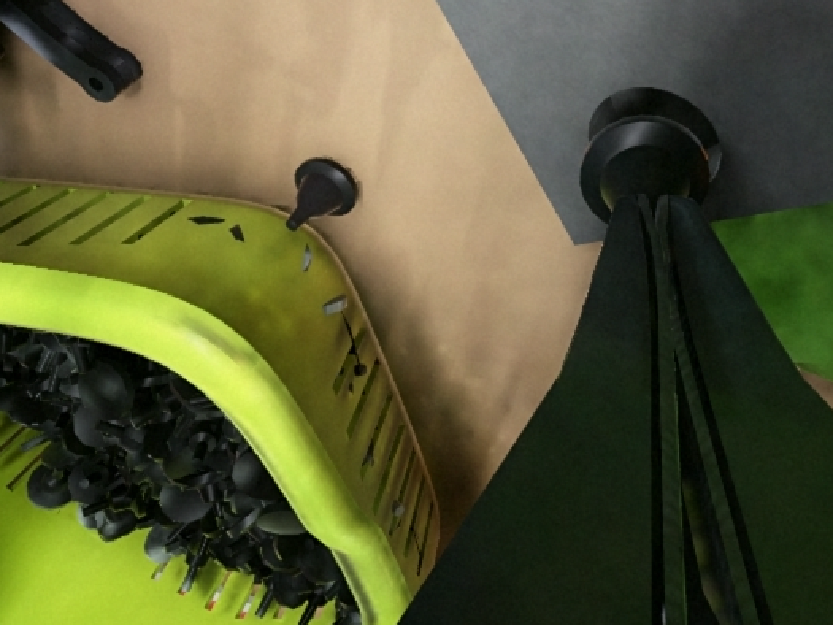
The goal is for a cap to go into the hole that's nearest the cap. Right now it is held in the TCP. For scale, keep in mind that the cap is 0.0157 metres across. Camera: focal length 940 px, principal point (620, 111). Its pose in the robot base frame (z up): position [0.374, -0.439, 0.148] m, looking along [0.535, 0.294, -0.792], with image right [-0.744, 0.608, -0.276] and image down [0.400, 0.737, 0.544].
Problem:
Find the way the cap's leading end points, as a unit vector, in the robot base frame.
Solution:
[0.30, -0.07, -0.95]
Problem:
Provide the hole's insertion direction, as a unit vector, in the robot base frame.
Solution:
[0.00, 0.00, -1.00]
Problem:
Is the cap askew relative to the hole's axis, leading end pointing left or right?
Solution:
Left
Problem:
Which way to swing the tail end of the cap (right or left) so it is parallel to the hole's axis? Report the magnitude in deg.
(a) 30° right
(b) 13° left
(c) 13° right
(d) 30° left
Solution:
b
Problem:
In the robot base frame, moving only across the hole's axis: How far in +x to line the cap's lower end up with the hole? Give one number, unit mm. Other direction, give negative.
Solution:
0
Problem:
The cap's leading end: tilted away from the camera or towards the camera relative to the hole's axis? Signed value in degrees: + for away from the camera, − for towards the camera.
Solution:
13
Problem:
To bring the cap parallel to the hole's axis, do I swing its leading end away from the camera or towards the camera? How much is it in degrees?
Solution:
Towards, 13°
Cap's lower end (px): (644, 168)
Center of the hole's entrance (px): (653, 145)
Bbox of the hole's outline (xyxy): [587, 87, 721, 199]
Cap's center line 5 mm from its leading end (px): (645, 189)
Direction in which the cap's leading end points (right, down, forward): [0.00, -0.45, 0.89]
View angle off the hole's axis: 39°
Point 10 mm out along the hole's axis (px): (632, 193)
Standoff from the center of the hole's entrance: 5 mm
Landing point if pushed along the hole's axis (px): (653, 146)
